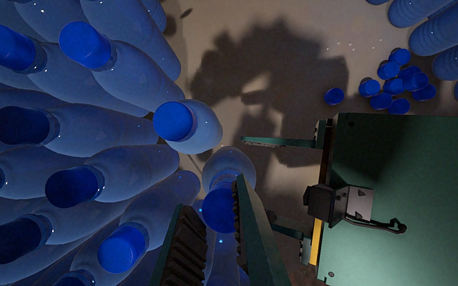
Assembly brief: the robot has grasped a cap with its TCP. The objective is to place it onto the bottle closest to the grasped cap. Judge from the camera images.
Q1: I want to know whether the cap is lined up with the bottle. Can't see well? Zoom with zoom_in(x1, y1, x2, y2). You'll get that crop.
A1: zoom_in(170, 160, 270, 260)
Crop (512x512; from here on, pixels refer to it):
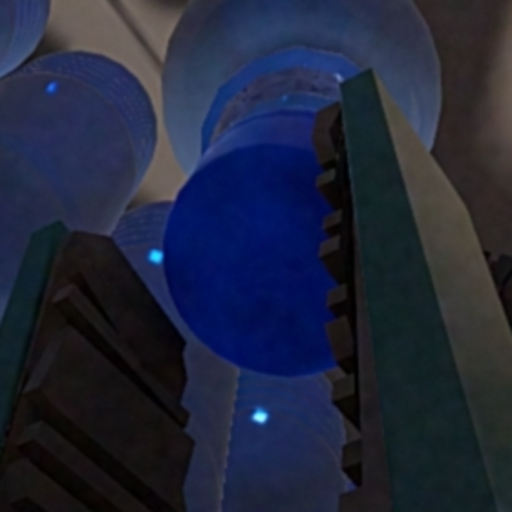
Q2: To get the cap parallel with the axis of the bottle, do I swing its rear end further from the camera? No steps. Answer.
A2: No
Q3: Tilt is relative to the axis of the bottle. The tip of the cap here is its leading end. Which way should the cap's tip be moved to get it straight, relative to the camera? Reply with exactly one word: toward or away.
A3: away
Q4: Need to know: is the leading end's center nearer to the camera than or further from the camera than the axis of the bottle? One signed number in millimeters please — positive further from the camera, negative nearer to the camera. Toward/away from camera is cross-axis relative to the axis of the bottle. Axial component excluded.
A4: 2.9
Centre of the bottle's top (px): [300, 181]
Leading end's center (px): [295, 217]
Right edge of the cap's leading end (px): [407, 228]
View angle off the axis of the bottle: 17.8 degrees
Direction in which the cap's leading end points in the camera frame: [0.18, -0.09, 0.98]
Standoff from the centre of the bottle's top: 5.6 mm
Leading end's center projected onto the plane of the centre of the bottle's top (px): [296, 202]
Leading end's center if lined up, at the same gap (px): [299, 194]
